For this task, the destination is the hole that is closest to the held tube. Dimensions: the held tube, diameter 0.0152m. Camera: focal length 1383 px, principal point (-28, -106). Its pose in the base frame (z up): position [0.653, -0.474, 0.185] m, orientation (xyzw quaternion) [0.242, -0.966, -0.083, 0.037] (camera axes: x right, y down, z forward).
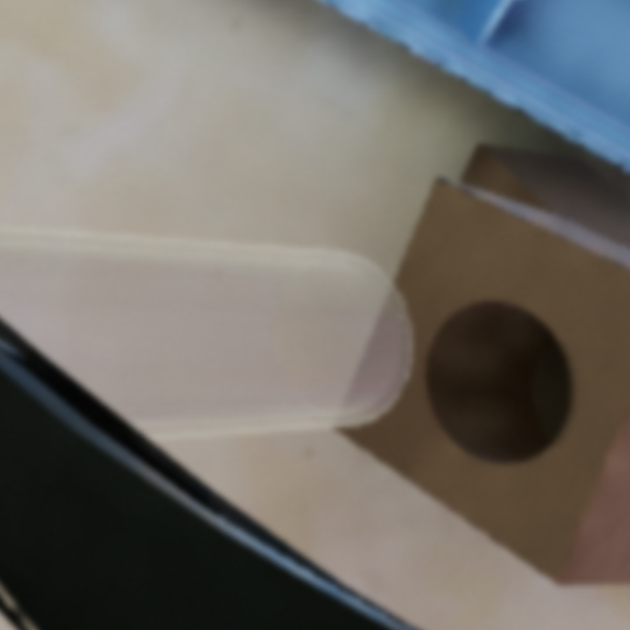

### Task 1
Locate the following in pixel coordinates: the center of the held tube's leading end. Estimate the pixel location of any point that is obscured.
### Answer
(336, 336)
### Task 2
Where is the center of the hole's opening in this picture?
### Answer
(495, 380)
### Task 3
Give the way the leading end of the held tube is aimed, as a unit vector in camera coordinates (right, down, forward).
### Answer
[0.71, 0.22, 0.67]
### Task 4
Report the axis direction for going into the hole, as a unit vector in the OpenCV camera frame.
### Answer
[0.73, 0.29, 0.62]
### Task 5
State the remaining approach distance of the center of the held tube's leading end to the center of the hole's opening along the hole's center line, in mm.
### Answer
28.0 mm
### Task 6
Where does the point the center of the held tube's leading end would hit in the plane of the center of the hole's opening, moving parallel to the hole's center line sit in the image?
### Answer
(489, 363)
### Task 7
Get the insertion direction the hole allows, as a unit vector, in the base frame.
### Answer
[-0.85, 0.00, -0.53]
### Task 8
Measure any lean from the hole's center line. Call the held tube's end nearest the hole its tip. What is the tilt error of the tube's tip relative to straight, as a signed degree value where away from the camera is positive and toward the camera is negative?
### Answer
+2°
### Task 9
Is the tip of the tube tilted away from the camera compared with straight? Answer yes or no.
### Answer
yes
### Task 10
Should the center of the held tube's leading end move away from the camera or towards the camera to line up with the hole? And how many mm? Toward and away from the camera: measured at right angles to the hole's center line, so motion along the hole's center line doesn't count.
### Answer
0.8 mm towards
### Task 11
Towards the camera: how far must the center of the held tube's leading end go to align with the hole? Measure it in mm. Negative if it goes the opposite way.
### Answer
0.8
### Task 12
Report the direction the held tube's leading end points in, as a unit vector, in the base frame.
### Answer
[-0.80, -0.05, -0.60]
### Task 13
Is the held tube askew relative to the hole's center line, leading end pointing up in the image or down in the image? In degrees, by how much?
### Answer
5° up
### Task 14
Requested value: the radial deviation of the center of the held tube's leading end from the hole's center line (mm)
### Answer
1.8
